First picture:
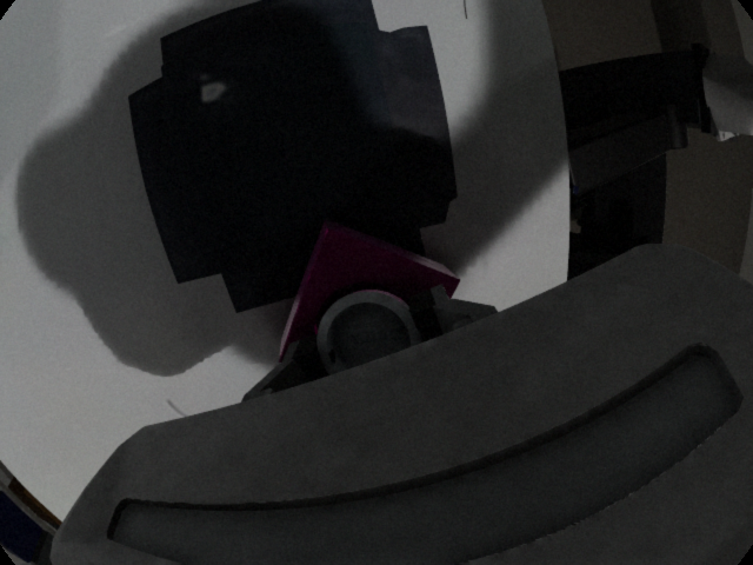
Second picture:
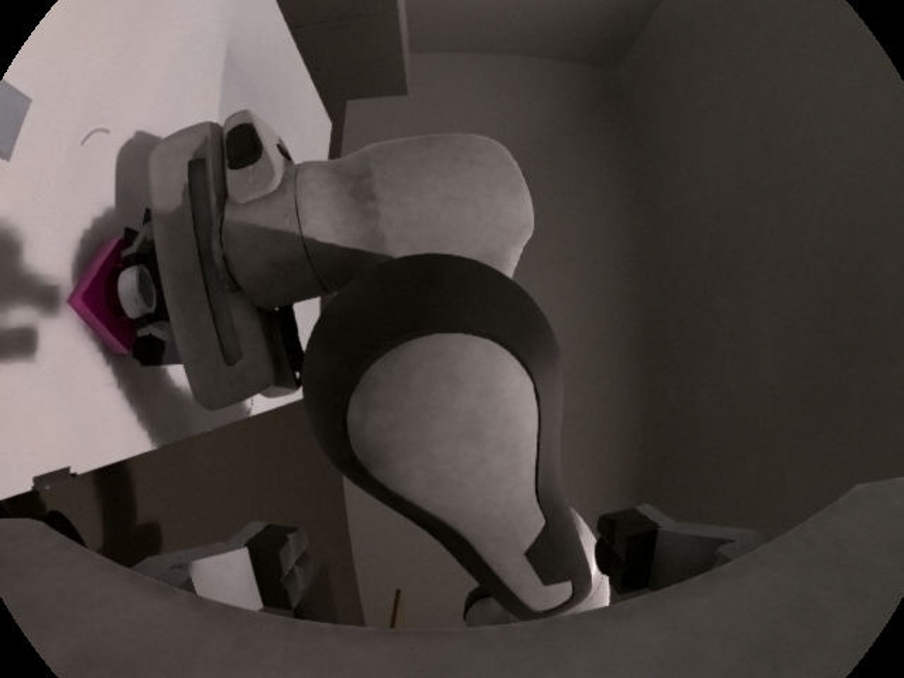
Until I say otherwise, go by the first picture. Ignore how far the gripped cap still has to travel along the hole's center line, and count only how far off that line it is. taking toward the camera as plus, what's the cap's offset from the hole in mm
-1.2 mm
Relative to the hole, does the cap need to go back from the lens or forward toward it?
Forward toward the lens, 1.2 mm.
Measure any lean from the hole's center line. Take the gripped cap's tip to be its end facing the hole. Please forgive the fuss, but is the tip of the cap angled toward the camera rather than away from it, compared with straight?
No
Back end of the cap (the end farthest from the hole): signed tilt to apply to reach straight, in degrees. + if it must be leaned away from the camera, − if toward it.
23.8°
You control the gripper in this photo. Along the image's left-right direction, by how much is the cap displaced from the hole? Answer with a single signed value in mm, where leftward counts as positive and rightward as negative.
-4.2 mm
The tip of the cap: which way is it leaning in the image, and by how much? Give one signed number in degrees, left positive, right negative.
-12.9°
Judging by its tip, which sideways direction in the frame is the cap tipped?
Right
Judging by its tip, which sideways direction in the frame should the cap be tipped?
Left
